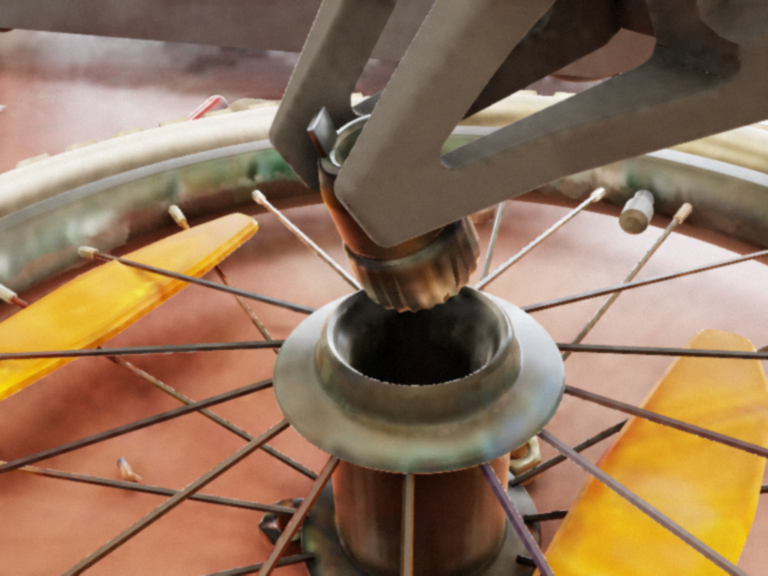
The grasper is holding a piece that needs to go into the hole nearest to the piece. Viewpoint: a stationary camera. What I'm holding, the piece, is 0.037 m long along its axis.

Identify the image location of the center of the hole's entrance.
(416, 326)

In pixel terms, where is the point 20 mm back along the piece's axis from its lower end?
(388, 192)

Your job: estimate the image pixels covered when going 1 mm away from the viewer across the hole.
3.0

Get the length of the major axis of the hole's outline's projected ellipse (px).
172

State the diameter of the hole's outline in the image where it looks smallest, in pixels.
103

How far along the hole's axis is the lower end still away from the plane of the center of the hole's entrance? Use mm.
12.5 mm

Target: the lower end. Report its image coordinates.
(423, 269)

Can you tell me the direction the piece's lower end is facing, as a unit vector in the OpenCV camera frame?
[0.34, 0.65, 0.68]

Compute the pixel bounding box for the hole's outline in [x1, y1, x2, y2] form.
[331, 280, 503, 383]

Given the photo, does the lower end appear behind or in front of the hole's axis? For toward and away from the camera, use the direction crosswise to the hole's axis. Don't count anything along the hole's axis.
Behind

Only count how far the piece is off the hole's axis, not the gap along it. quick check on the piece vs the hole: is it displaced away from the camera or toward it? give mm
away from the camera, 1.3 mm

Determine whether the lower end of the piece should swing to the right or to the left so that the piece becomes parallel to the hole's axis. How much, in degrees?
17.3 deg left

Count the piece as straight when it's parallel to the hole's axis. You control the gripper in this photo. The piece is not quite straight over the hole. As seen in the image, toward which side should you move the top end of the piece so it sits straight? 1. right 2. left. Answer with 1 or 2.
1

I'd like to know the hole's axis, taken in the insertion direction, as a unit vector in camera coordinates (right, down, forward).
[0.04, 0.83, 0.55]

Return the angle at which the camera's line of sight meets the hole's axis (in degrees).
53.6

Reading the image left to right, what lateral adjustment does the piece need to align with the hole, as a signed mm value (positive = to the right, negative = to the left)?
-1.4 mm

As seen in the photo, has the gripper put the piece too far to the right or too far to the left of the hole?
It has put it too far to the right.

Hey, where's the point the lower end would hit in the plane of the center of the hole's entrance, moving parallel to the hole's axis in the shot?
(424, 323)

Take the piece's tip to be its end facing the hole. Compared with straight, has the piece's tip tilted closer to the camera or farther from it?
Farther from the camera.

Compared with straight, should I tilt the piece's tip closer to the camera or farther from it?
Closer to the camera.
